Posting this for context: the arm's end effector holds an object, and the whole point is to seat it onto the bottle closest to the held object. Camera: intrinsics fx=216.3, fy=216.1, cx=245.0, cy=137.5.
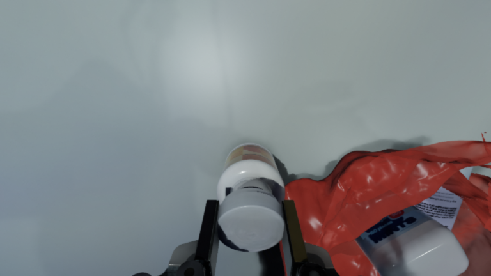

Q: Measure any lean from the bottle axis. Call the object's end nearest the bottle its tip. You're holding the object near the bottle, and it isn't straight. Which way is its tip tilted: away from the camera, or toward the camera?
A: toward
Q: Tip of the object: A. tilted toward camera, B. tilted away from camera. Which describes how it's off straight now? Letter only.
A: A
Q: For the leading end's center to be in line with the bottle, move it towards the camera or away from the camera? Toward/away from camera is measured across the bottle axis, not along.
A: away
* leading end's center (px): (250, 209)
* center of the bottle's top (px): (251, 207)
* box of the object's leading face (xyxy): [221, 187, 279, 228]
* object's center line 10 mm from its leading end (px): (250, 222)
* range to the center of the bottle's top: 16.0 cm
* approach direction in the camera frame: [0.01, -0.19, 0.98]
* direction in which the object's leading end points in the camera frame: [-0.01, -0.50, 0.87]
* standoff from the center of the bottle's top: 16 mm
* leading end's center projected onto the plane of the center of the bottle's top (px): (249, 197)
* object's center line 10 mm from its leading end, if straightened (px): (250, 218)
